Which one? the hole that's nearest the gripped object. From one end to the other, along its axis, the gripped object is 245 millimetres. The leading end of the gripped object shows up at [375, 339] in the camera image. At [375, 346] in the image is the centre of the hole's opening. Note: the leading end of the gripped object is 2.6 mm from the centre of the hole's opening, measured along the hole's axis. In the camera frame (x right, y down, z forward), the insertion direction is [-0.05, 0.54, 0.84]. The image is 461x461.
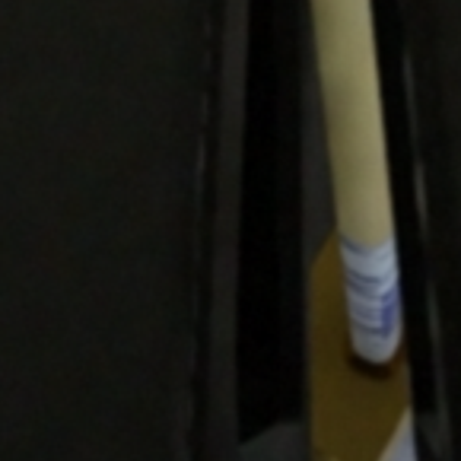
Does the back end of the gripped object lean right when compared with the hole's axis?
no

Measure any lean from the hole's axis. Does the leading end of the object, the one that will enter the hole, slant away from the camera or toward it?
away

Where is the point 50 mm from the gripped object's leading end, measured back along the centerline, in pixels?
[370, 258]

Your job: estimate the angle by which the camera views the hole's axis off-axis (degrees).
16 degrees

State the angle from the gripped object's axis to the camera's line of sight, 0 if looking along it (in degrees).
11 degrees

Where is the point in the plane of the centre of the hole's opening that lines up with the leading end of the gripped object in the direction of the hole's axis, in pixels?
[374, 344]
